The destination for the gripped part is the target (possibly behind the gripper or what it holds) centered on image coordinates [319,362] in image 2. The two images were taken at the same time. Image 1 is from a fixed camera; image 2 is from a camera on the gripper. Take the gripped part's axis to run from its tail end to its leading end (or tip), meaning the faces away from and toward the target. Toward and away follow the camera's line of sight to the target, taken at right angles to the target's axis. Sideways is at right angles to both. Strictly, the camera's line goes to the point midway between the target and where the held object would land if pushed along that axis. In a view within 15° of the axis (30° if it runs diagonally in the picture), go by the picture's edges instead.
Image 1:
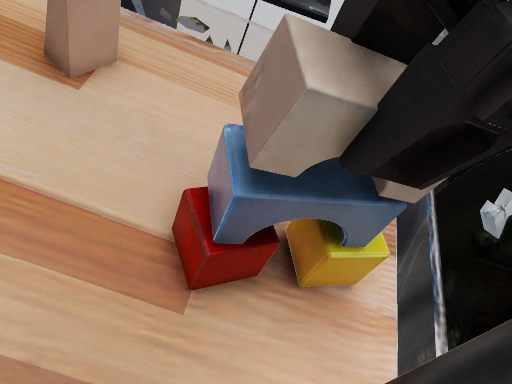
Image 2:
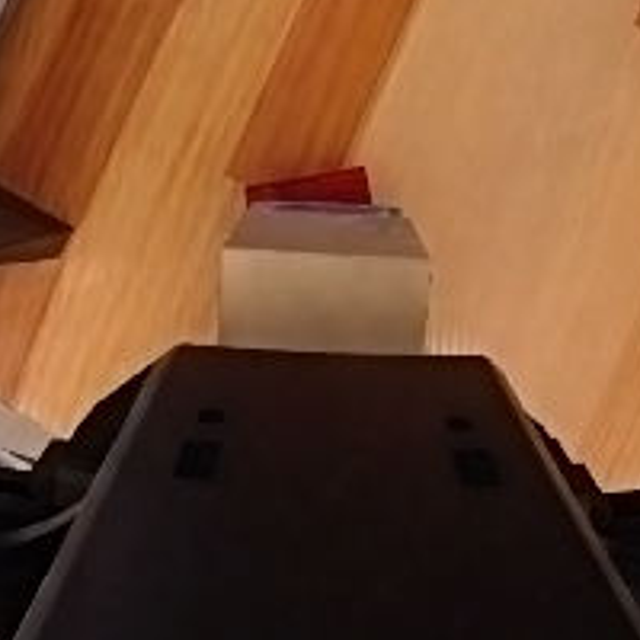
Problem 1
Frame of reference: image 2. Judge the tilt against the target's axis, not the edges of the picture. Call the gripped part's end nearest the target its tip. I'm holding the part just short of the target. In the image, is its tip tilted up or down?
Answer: Up
